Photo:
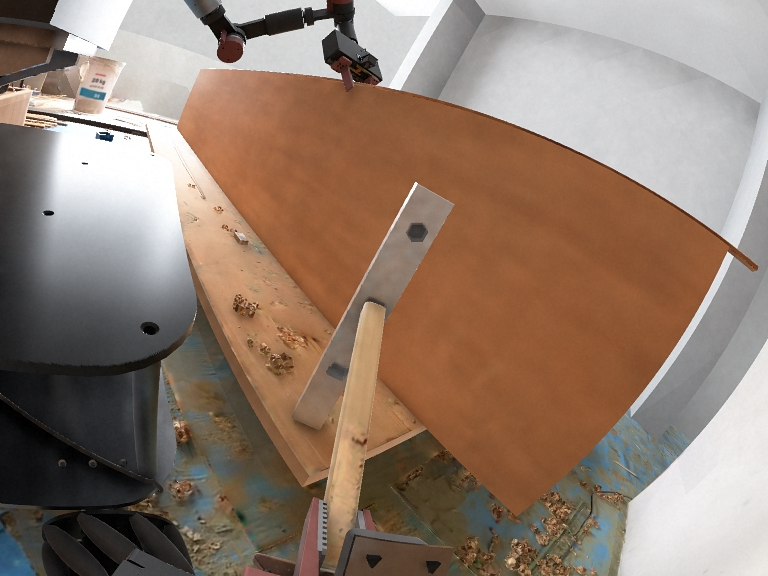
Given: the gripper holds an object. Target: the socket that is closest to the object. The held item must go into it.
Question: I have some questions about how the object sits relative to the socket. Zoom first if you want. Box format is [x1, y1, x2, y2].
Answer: [320, 290, 420, 390]
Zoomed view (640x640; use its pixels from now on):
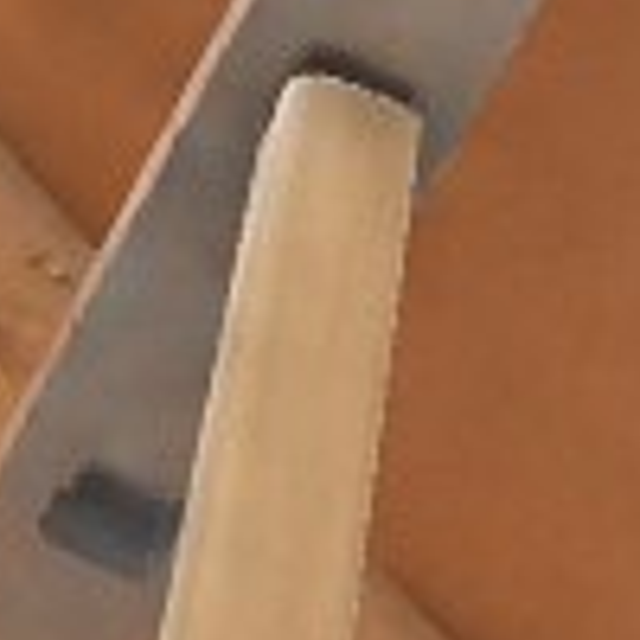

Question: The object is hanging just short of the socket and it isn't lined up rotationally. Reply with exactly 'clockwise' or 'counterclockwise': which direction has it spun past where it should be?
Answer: counterclockwise

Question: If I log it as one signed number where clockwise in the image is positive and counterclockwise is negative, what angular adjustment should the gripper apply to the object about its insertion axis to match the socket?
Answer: 6.1°

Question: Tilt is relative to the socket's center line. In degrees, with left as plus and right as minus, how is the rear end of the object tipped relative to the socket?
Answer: +1.5°

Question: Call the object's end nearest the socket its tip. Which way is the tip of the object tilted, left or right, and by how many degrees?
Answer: Right, 1.5 degrees

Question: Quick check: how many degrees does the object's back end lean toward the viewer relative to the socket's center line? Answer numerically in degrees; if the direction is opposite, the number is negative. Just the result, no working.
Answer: -11.7

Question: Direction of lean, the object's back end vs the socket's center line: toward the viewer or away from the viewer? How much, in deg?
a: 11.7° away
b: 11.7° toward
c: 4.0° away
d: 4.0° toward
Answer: a

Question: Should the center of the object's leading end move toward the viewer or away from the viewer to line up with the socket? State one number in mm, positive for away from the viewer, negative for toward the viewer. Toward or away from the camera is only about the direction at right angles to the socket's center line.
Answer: 0.2

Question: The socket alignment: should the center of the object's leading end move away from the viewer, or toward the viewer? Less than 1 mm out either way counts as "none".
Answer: none

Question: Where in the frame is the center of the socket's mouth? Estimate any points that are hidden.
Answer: [342, 119]

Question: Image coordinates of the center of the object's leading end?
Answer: [340, 128]

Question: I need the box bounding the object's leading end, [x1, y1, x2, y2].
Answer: [261, 61, 422, 192]

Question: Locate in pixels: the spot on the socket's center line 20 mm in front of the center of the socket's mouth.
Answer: [335, 180]

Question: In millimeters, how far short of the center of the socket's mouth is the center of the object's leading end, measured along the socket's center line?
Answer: 3.7 mm

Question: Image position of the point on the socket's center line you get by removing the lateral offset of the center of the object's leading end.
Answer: [341, 130]

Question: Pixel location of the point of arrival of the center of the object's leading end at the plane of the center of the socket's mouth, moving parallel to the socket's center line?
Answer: [342, 117]
